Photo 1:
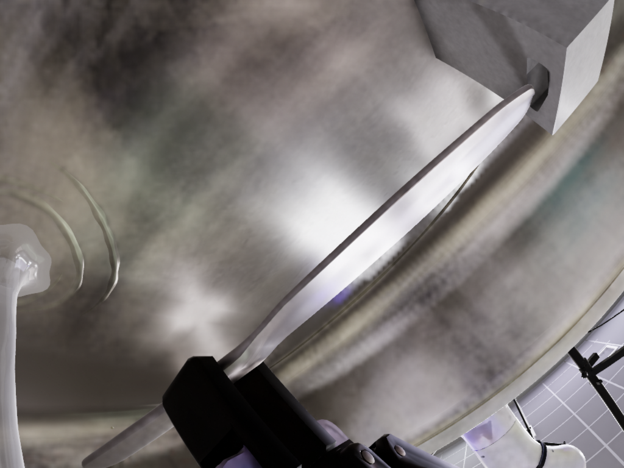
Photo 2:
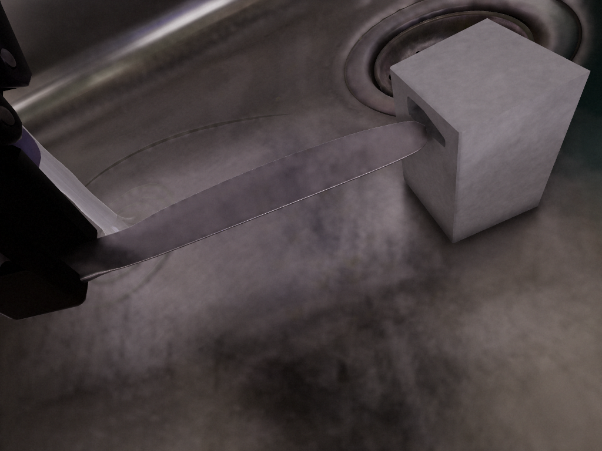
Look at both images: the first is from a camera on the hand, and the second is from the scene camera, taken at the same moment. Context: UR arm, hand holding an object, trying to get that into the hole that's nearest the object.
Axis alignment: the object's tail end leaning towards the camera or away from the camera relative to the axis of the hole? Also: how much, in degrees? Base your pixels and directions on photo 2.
1 degree away
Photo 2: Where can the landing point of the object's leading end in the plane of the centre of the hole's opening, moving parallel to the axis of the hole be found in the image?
(428, 127)
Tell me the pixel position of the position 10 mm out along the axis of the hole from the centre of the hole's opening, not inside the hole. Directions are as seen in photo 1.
(515, 110)
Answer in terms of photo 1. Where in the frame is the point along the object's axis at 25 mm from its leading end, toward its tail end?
(478, 149)
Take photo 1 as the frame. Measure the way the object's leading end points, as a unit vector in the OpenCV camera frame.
[0.72, -0.67, -0.16]
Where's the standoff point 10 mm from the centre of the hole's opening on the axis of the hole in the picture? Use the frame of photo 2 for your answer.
(391, 138)
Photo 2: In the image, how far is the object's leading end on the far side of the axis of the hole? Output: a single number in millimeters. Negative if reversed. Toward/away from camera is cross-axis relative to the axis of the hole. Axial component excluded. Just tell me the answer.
-0.6
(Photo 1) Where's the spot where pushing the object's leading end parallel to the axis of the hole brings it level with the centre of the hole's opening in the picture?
(534, 90)
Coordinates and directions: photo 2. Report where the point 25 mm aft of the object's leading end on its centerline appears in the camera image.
(340, 162)
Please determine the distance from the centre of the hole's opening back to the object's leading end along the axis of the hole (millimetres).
0.4
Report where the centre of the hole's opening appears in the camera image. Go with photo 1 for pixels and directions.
(537, 88)
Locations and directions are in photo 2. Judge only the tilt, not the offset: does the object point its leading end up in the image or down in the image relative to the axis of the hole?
Down
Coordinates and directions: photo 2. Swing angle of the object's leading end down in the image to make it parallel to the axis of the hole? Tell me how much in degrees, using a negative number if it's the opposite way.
-4
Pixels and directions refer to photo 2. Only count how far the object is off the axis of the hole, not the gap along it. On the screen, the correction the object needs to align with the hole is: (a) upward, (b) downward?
(a) upward
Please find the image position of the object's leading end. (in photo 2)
(426, 128)
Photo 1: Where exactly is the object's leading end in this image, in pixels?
(533, 91)
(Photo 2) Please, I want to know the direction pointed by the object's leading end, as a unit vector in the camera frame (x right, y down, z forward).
[0.93, -0.35, -0.10]
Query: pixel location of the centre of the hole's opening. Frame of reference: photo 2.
(425, 122)
